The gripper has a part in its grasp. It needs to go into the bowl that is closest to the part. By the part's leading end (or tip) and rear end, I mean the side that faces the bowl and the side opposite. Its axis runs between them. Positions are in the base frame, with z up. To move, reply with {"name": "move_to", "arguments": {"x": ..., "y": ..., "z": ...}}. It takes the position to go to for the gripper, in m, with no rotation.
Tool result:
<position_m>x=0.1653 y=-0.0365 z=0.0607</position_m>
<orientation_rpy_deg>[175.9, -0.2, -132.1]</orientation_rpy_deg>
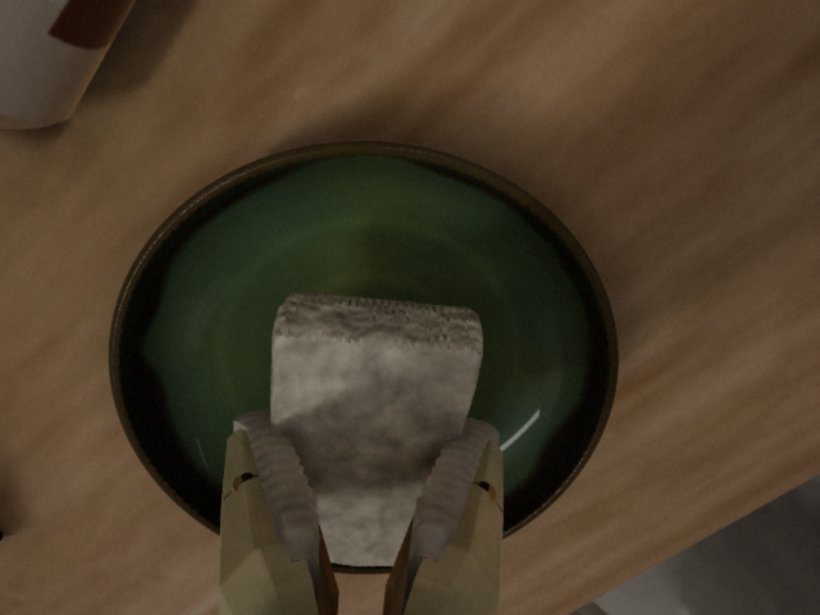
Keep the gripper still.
{"name": "move_to", "arguments": {"x": 0.1653, "y": -0.0365, "z": 0.0607}}
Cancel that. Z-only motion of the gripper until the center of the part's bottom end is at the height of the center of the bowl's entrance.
{"name": "move_to", "arguments": {"x": 0.1653, "y": -0.0365, "z": 0.0552}}
